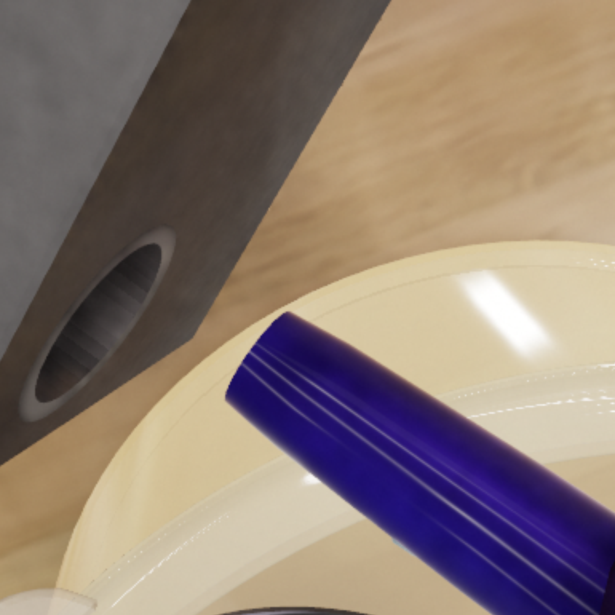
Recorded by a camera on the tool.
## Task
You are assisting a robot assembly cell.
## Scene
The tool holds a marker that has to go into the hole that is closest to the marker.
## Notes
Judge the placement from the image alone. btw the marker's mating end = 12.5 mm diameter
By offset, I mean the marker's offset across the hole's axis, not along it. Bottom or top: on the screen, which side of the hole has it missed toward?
top

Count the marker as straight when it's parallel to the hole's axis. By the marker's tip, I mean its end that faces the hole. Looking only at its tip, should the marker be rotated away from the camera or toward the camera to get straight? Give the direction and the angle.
Toward the camera, 3°

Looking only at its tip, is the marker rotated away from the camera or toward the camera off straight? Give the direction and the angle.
Away from the camera, 3°

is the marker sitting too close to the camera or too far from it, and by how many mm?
too far from the camera, 4.7 mm

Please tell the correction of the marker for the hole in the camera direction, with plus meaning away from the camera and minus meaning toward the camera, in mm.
-4.7 mm

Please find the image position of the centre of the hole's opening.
(101, 322)

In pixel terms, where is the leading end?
(258, 356)

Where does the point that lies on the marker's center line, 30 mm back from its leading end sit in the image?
(553, 564)

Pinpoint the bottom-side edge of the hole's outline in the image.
(40, 402)

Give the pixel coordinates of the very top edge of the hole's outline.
(159, 245)

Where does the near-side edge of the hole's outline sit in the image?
(76, 309)

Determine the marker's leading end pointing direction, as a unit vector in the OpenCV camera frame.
[-0.82, -0.55, 0.15]

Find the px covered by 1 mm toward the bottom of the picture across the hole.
12.4

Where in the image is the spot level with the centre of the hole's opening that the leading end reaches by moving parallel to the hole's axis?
(151, 280)

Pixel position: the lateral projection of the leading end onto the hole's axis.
(213, 404)
